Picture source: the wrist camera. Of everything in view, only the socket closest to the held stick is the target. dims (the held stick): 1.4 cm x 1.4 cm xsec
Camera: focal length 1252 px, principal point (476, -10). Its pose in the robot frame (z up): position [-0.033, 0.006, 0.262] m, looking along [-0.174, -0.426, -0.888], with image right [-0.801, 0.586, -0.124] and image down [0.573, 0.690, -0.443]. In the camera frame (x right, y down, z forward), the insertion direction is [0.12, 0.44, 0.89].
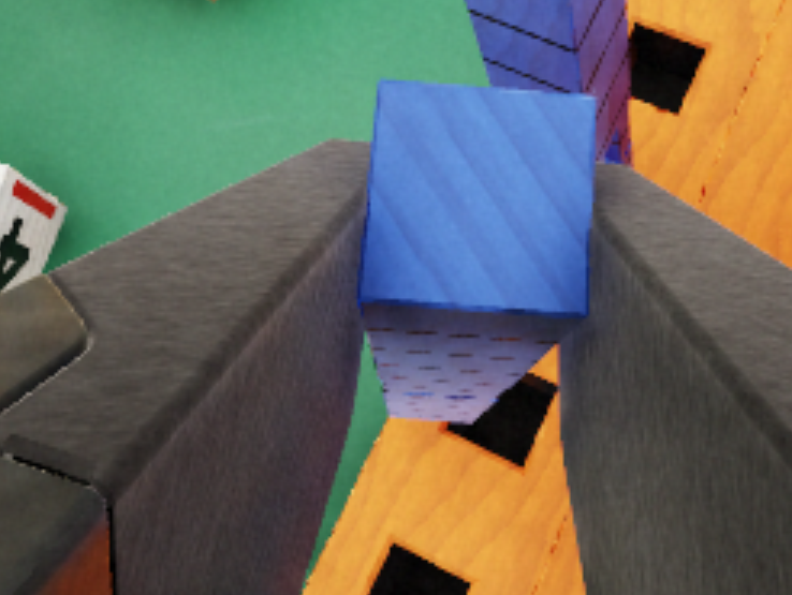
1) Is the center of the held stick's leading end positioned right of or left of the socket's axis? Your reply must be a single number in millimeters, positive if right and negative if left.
-8.9
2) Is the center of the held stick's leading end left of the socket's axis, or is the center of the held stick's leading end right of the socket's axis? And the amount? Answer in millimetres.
Left, 8.9 mm
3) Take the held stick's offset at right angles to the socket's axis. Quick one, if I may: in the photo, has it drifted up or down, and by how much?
Up, 2.0 mm
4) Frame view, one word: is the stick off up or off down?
up
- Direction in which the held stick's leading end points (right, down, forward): [-0.05, 0.37, 0.93]
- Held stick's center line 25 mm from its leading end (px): (437, 362)
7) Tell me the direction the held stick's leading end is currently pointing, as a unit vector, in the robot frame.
[0.09, -0.17, -0.98]
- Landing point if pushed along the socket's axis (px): (452, 396)
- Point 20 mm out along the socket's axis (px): (488, 388)
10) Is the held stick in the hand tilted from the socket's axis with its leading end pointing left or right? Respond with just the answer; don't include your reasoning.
Left
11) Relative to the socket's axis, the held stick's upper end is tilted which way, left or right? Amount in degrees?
Right, 10°
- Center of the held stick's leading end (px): (434, 375)
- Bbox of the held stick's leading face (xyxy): [388, 329, 479, 423]
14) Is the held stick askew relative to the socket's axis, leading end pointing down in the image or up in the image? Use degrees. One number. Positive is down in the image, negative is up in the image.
-5
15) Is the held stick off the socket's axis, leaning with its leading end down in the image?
No
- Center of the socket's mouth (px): (501, 406)
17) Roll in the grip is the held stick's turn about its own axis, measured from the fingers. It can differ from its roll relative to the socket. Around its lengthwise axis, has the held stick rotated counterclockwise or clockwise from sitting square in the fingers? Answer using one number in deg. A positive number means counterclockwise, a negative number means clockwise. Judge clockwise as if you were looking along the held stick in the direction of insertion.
1
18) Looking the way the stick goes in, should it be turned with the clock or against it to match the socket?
With it
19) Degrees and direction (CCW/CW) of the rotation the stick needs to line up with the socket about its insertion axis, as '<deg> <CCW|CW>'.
22 CW
